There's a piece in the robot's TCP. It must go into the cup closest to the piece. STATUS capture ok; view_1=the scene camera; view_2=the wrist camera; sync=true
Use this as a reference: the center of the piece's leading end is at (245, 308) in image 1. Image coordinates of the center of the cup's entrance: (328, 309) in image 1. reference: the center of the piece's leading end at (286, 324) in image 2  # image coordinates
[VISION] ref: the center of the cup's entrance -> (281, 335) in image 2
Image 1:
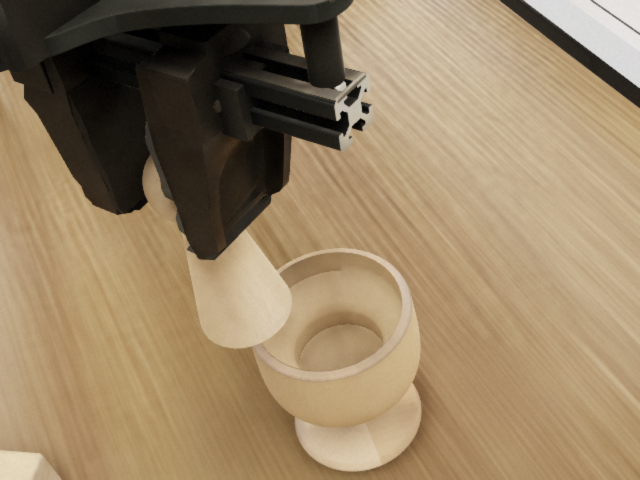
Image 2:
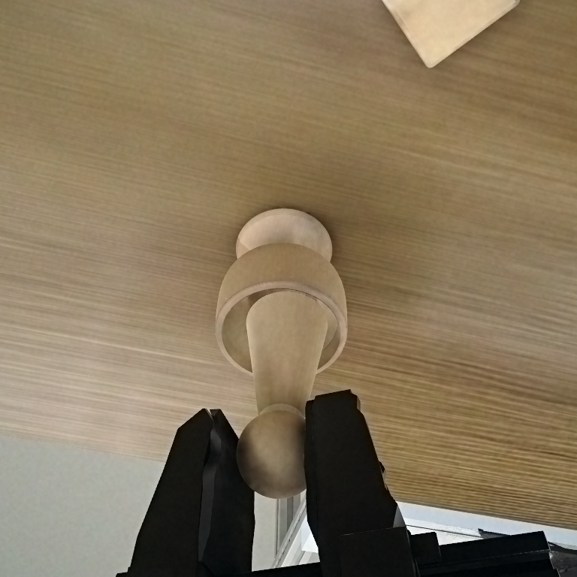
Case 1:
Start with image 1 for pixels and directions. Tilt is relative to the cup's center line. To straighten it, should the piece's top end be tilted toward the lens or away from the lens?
Away from the lens, 2 degrees.

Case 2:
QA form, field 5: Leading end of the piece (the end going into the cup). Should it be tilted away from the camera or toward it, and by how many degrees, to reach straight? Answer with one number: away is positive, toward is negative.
-2°

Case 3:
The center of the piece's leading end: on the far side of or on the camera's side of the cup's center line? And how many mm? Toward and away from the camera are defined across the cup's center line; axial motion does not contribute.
7.0 mm to the camera's side

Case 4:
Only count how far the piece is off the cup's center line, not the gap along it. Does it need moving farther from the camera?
Yes.

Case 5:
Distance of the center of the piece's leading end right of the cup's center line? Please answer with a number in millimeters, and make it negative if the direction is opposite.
-21.1

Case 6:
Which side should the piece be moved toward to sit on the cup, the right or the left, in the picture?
right

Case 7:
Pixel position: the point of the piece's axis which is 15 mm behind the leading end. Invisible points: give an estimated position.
(230, 274)

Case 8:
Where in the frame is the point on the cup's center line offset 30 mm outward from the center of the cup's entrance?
(307, 239)

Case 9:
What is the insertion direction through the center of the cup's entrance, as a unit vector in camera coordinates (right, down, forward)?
[0.19, 0.67, 0.72]

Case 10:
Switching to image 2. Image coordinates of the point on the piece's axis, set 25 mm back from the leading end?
(283, 380)

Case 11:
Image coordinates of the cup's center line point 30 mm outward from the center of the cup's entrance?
(279, 398)

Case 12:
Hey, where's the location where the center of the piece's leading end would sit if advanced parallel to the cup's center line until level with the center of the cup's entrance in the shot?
(287, 285)

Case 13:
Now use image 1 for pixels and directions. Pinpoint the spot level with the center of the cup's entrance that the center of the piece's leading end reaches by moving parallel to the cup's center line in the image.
(263, 352)
